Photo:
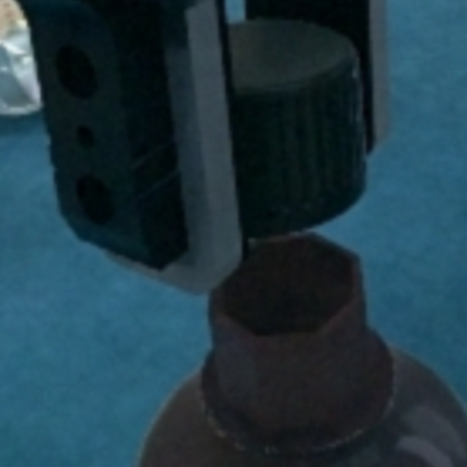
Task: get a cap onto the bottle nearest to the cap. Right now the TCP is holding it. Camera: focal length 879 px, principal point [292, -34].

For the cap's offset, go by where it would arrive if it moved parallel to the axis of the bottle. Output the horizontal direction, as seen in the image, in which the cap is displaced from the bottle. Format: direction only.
left
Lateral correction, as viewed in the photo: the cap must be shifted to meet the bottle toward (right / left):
Right
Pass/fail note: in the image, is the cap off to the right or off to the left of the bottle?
Off to the left
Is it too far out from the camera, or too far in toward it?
Too far in toward the camera, 1 mm.
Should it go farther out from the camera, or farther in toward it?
Farther out from the camera, 1 mm.
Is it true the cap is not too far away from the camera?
Yes
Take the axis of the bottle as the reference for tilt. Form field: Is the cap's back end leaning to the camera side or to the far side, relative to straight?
The back end leans 4° to the far side.
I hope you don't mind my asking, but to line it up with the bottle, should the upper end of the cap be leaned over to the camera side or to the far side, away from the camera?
Camera side
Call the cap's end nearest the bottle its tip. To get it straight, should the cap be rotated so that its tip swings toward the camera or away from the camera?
Away from the camera
